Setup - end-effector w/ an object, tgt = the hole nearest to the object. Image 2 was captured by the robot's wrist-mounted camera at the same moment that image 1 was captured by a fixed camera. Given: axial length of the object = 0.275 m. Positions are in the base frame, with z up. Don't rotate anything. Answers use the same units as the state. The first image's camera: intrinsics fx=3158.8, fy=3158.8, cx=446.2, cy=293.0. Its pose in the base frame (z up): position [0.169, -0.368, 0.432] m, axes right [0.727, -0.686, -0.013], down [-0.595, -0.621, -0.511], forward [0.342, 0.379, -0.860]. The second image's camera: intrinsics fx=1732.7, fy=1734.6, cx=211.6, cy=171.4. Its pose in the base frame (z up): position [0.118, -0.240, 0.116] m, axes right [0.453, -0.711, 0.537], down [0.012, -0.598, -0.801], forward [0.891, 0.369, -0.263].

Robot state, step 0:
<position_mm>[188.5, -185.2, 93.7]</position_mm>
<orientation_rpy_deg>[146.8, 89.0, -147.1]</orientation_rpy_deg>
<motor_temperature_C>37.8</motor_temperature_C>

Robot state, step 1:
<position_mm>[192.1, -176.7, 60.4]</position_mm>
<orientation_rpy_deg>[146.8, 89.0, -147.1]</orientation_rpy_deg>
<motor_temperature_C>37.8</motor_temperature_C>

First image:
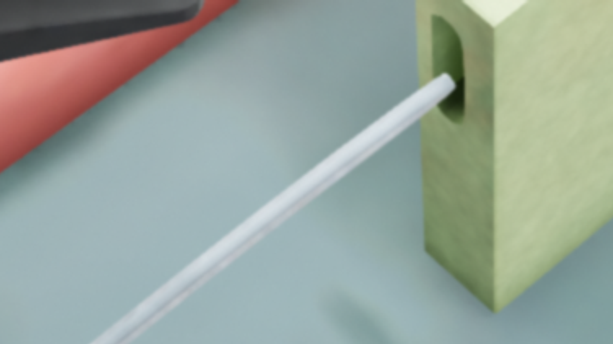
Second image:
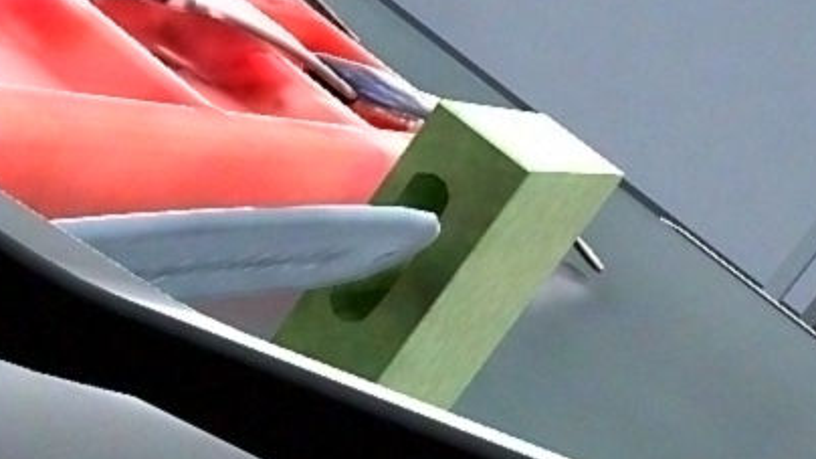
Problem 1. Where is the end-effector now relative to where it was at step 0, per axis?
[3.6, 8.5, -33.3]
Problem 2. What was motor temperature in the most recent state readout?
37.8 C
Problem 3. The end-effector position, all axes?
[192.1, -176.7, 60.4]
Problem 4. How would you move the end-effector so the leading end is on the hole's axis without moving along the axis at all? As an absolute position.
[192.1, -174.2, 58.2]
